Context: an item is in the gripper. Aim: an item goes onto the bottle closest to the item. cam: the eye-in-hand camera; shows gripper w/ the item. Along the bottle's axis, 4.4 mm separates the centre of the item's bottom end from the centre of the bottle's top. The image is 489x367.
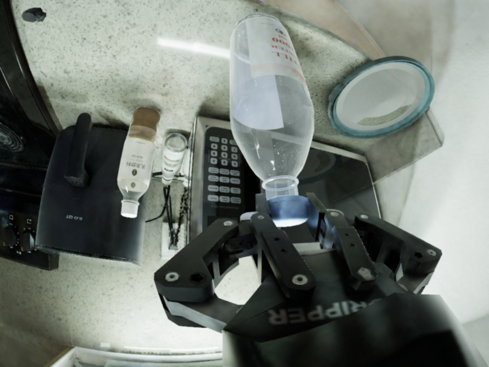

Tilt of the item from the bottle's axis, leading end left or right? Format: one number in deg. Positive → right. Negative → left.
1
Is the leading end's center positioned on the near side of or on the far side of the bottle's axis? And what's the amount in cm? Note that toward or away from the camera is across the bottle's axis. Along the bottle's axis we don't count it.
Unclear from this view: probably between 1.4 cm to the near side and 0.2 cm to the near side. A closer look or another angle would help.
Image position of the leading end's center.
(285, 202)
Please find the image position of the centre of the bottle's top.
(282, 200)
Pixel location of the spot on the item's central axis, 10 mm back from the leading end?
(287, 215)
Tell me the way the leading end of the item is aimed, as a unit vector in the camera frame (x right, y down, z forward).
[-0.02, -0.92, 0.39]
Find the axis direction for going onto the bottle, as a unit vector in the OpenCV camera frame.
[-0.04, -0.92, 0.38]
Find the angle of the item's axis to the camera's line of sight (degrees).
73°
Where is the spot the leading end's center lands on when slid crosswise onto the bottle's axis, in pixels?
(283, 206)
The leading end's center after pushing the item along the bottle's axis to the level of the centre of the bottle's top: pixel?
(285, 196)
